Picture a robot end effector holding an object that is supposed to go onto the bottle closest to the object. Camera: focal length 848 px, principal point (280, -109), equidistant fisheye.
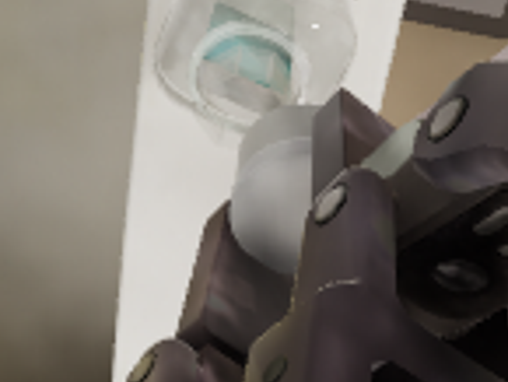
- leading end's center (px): (303, 161)
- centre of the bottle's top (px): (243, 112)
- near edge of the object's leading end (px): (310, 102)
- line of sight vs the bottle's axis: 30°
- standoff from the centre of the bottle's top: 8.8 mm
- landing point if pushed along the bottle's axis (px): (304, 135)

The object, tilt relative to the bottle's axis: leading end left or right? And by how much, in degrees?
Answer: left, 1°

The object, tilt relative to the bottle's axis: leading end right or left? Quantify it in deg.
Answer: left, 1°

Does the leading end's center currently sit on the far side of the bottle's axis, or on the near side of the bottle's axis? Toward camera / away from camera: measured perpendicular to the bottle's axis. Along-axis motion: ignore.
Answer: far side

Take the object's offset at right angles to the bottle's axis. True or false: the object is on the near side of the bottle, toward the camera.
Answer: False
